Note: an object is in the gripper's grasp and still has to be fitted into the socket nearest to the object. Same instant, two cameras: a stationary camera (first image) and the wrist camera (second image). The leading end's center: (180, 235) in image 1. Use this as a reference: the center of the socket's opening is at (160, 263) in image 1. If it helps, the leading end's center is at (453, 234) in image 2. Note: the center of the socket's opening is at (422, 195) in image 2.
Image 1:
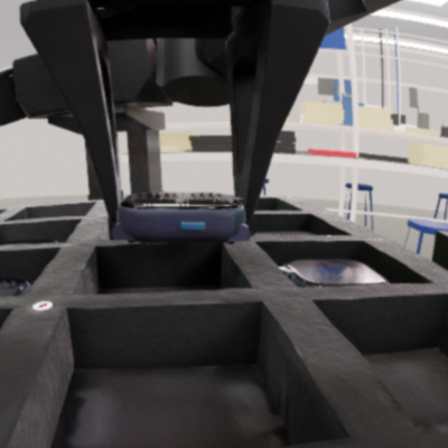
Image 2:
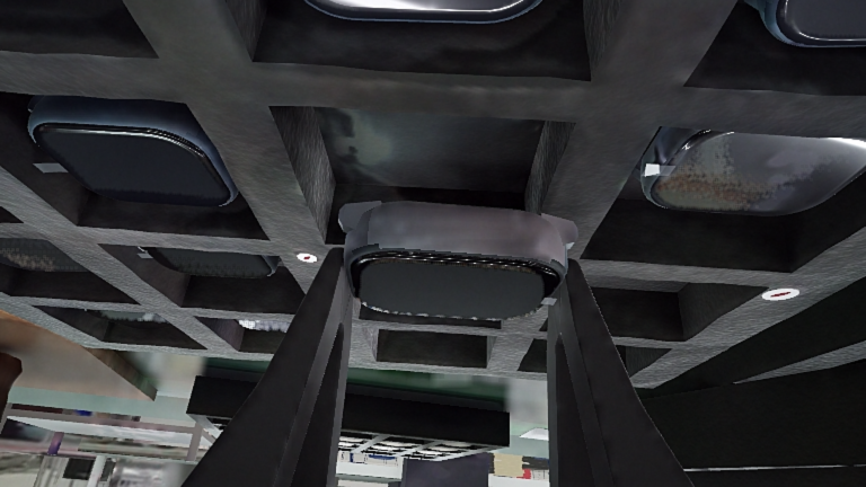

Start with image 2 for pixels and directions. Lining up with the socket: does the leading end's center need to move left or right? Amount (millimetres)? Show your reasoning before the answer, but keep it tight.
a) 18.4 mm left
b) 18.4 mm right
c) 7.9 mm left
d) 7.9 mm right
Leading end at (453, 234), socket at (422, 195)
Gap along the axis ≈ 10.5 mm
Pushed straight in, it lands at (455, 195)
Its miss has a component of 33.5 px right
Scale that way ≈ 4.24 px/mm
Offset = 33.5 / 4.24 = 7.9 mm
So: c
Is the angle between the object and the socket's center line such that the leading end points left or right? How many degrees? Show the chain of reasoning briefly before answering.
Leading end at (453, 234)
10 mm back along its center line: (451, 275)
If it were straight, that would be at (450, 275)
The difference has a component of 1.0 px right
At about 4.6 px/mm, that's 1.0 / 4.6 = 0.2 mm
Its rear end leans asin(0.2 / 10) = 1° that way, so its leading end points left
So: left, 1°
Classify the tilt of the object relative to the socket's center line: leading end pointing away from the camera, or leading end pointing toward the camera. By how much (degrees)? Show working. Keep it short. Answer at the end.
Leading end at (453, 234)
10 mm back along its center line: (451, 275)
If it were straight, that would be at (450, 275)
The difference has a component of 0.1 px away from the camera
At about 1.81 px/mm, that's 0.1 / 1.81 = 0.1 mm
Its rear end leans asin(0.1 / 10) = 1° that way, so its leading end points toward the camera
So: toward, 1°
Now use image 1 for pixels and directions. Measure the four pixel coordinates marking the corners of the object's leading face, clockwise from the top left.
(133, 226), (226, 227), (238, 248), (124, 246)
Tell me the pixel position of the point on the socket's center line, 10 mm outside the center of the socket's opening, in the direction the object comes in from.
(159, 238)
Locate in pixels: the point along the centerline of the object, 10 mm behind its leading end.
(180, 209)
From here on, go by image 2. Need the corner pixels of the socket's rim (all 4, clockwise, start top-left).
(265, 102), (577, 120), (524, 256), (323, 243)
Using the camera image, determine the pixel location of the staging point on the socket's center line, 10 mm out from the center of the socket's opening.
(418, 232)
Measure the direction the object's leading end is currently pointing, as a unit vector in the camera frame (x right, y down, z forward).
[0.05, -0.90, 0.44]
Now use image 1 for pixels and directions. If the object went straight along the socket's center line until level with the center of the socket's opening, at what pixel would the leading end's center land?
(181, 262)
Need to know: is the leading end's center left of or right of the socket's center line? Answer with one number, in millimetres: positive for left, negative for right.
-7.9
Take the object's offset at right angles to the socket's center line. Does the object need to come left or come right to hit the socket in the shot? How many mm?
Left, 7.9 mm
